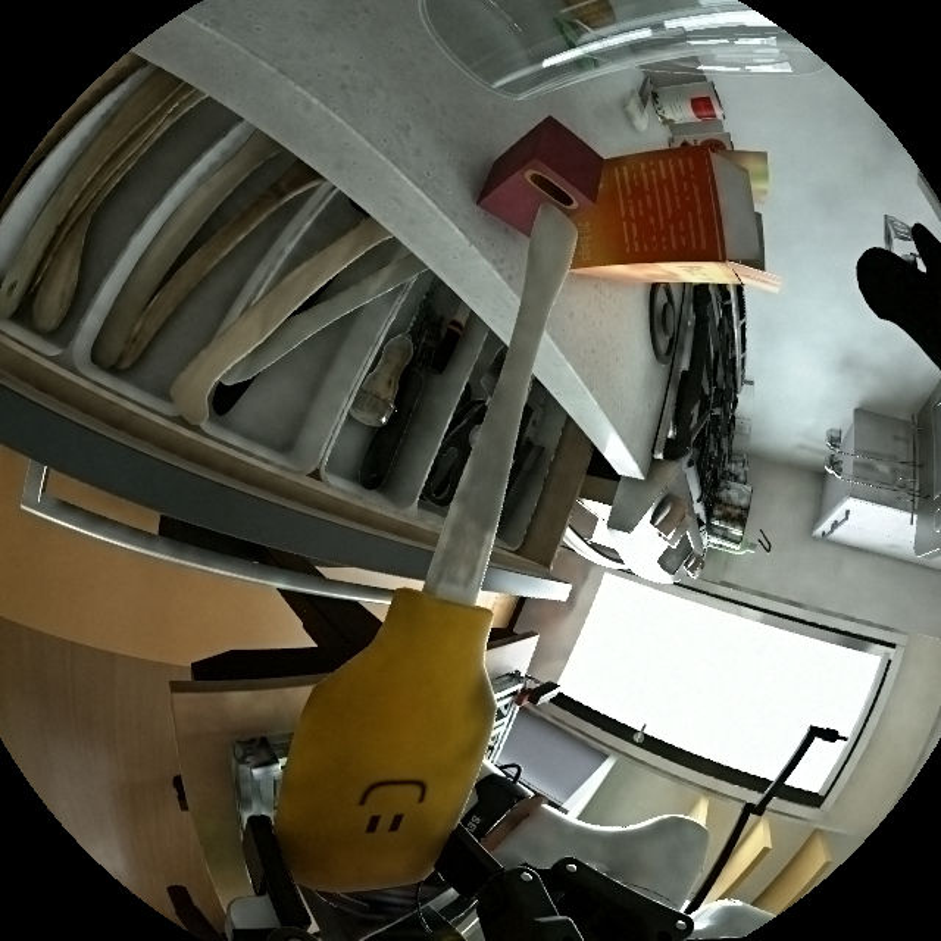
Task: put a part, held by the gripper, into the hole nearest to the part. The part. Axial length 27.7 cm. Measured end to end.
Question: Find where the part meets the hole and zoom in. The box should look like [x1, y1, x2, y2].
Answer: [450, 150, 700, 400]
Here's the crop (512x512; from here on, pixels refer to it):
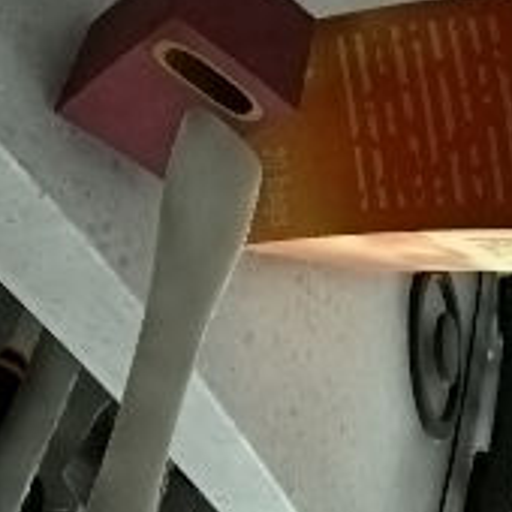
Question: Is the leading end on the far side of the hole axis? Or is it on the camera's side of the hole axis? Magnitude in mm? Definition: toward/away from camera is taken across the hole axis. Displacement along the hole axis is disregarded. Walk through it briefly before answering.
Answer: Leading end at [226, 135], hole at [209, 81]
Gap along the axis ≈ 8.9 mm
Pushed straight in, it lands at [232, 109]
Its miss has a component of 20.7 px away from the camera
Scale that way ≈ 2.94 px/mm
Offset = 20.7 / 2.94 = 7.0 mm
So: far side, 7.0 mm
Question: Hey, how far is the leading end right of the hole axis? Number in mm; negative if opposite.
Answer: +6.6
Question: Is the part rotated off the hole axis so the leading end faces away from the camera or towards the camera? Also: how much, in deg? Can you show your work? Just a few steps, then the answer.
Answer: Leading end at [226, 135]
50 mm back along its center line: [188, 278]
If it were straight, that would be at [179, 315]
The difference has a component of 31.2 px towards the camera
At about 2.6 px/mm, that's 31.2 / 2.6 = 12.0 mm
Its back end leans asin(12.0 / 50) = 14° that way, so its leading end points away from the camera
So: away, 14 degrees
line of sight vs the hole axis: 44 degrees
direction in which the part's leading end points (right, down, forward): [0.28, -0.92, 0.26]
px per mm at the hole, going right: 4.6
